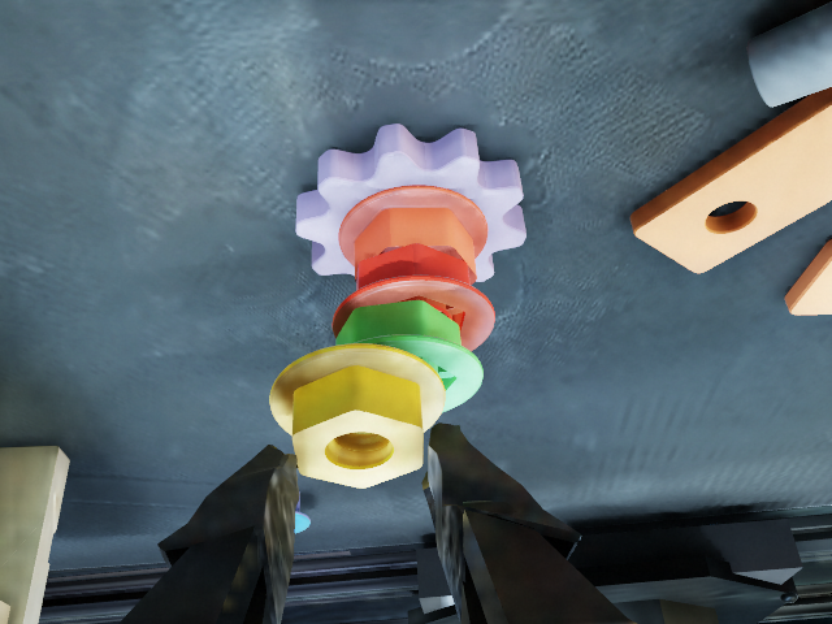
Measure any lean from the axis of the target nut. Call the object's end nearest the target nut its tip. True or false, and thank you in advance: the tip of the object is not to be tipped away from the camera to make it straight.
True
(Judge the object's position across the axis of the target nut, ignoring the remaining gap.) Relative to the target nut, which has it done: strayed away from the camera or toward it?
toward
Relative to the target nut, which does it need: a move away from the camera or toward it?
away
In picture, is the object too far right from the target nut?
No
